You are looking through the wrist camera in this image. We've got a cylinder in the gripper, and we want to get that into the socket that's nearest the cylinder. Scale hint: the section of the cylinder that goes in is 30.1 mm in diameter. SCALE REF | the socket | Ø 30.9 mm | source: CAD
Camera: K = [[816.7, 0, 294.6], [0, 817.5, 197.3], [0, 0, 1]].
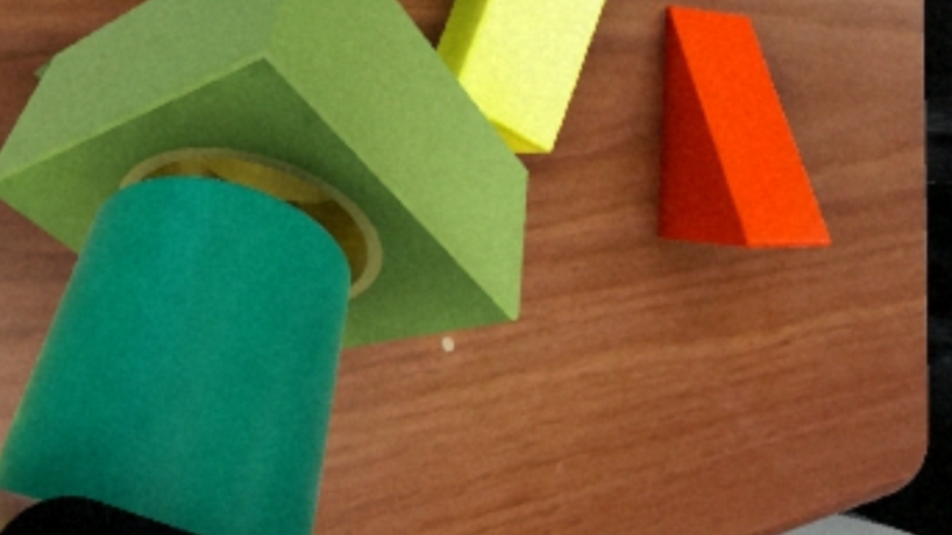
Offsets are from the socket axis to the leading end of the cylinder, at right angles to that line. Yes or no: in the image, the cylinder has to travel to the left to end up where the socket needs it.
No
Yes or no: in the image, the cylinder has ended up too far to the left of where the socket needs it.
Yes
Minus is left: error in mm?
-2 mm
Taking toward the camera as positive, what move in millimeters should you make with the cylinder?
-7 mm
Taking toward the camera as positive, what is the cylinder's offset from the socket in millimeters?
7 mm
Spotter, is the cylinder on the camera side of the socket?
Yes
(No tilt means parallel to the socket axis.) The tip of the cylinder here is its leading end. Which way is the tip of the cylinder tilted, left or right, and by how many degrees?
Left, 2 degrees
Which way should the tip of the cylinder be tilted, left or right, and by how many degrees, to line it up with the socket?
Right, 2 degrees
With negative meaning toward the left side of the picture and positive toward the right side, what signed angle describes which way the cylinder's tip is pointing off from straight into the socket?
-2°
